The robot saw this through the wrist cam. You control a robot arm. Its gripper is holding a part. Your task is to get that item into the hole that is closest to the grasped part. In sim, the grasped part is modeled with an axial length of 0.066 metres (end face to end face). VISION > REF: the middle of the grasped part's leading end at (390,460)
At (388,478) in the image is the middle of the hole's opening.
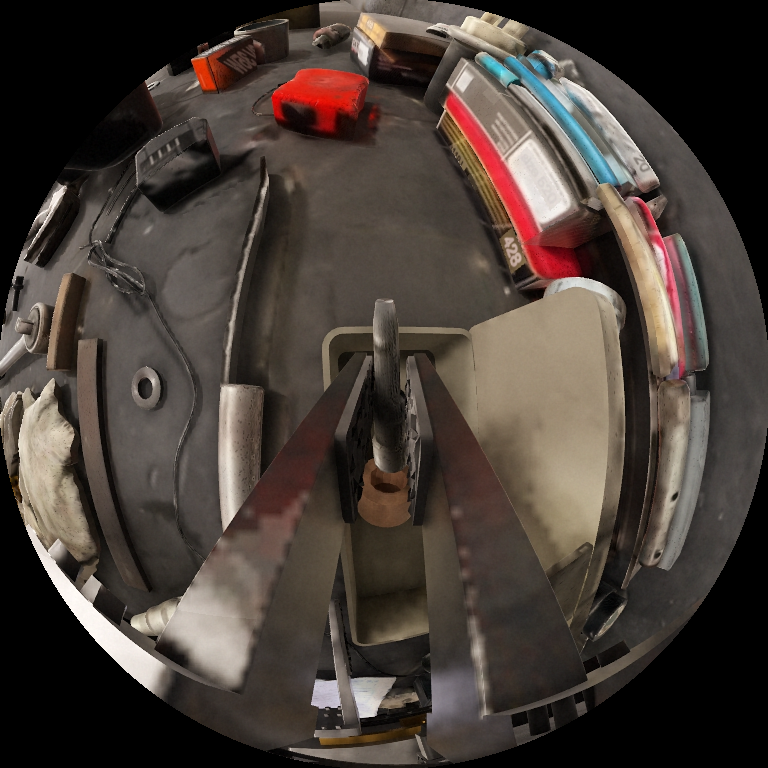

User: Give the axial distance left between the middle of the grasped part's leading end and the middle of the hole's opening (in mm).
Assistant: 16.0

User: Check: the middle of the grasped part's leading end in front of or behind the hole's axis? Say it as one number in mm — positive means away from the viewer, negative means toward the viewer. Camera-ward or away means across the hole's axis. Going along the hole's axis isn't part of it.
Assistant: -3.3

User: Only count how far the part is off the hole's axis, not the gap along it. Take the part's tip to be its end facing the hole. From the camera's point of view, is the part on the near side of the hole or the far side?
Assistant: The near side.

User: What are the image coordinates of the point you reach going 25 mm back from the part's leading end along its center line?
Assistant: (389,417)

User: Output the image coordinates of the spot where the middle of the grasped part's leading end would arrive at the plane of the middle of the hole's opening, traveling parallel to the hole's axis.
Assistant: (388,484)

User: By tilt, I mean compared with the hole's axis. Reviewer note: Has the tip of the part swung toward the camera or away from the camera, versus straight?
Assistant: The tip has swung 7° away from the camera.

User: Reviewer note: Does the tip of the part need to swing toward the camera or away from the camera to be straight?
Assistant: The tip needs to swing 7° toward the camera.

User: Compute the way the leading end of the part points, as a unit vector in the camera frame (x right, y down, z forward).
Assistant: [0.04, 0.80, 0.60]

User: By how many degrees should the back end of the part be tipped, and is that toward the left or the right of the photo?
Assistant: 5°, toward the right.
